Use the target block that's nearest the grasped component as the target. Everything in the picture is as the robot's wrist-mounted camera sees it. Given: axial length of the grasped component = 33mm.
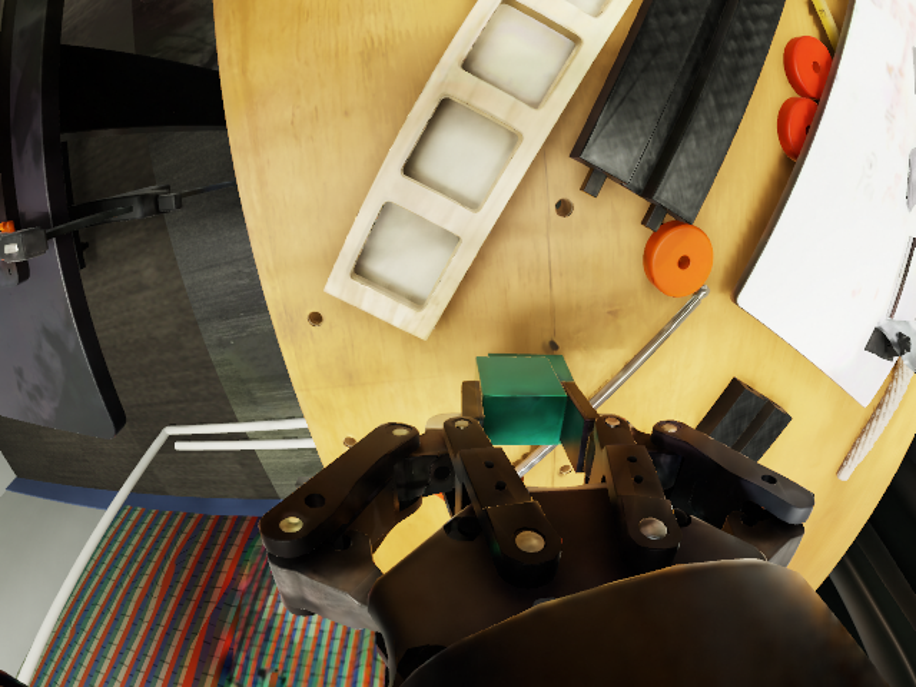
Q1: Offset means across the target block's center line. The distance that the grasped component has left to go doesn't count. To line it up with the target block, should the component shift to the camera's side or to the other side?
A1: the other side
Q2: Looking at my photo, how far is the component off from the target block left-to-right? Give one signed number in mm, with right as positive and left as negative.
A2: -5.3 mm
